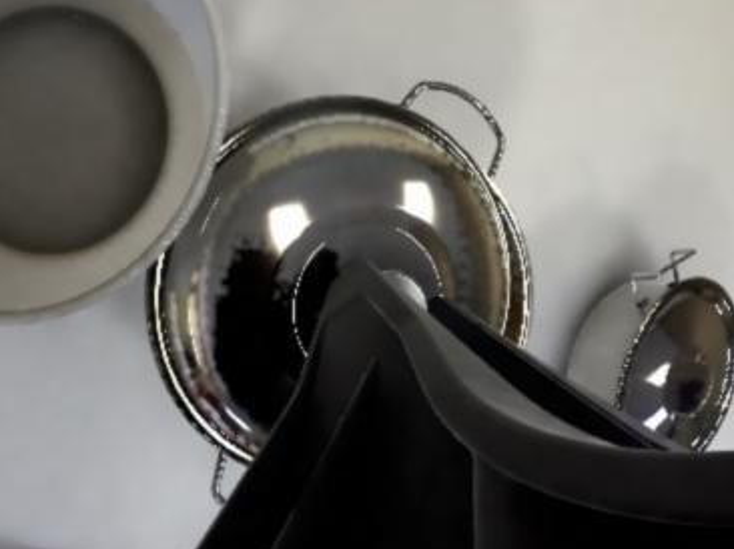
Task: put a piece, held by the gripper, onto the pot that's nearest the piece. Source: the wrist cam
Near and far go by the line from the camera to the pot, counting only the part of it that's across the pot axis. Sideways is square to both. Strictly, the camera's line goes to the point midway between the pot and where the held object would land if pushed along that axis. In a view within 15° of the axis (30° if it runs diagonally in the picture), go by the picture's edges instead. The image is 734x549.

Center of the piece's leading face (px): (350, 298)
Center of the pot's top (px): (383, 319)
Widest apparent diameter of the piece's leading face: 391 px
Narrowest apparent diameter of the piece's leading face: 362 px
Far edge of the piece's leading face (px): (496, 360)
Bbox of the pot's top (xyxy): [192, 127, 532, 492]
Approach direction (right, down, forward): [-0.48, 0.02, 0.88]
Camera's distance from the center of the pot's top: 15.2 cm
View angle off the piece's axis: 25°
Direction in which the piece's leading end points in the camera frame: [-0.48, 0.02, 0.88]
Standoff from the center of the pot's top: 2.8 mm
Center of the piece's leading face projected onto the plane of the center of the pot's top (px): (346, 296)
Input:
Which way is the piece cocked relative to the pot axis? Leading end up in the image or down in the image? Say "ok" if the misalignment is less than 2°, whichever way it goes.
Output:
ok
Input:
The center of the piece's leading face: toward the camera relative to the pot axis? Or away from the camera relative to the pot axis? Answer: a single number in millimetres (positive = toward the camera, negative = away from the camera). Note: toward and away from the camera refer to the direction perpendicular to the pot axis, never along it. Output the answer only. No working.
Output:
12.0
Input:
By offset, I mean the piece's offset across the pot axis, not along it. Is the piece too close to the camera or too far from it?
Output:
Too close
